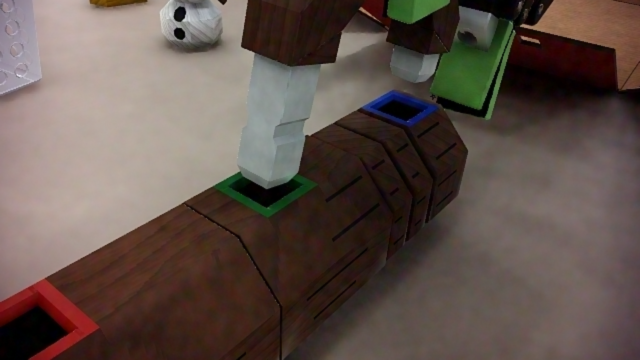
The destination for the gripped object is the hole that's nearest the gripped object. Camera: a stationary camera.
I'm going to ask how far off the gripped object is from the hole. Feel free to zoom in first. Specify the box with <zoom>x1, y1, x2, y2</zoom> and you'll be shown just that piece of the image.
<zoom>120, 50, 360, 290</zoom>
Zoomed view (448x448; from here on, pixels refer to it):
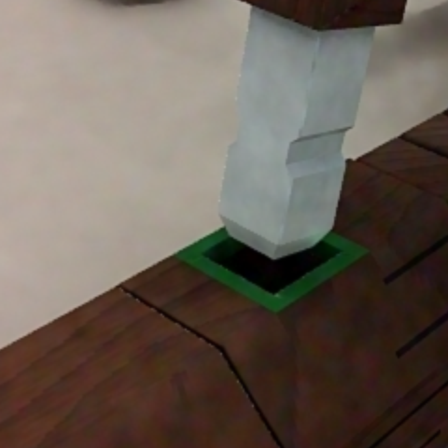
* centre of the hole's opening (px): (272, 252)
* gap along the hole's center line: 5 mm
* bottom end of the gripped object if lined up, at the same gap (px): (272, 223)
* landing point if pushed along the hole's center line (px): (271, 271)
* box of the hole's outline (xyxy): [204, 217, 338, 291]
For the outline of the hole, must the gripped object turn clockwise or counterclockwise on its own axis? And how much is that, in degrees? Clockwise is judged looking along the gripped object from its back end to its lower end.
0.7° clockwise
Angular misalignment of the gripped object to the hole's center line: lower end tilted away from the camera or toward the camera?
toward
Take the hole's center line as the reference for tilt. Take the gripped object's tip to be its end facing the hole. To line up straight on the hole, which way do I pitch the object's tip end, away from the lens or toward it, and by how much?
Away from the lens, 8.5°
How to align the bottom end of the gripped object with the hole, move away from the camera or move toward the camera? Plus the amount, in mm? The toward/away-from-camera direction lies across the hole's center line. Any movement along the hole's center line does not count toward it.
5 mm away
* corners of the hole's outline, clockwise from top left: (204, 254), (270, 217), (338, 251), (274, 291)
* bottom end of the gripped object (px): (271, 242)
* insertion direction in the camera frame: [-0.05, 0.83, 0.55]
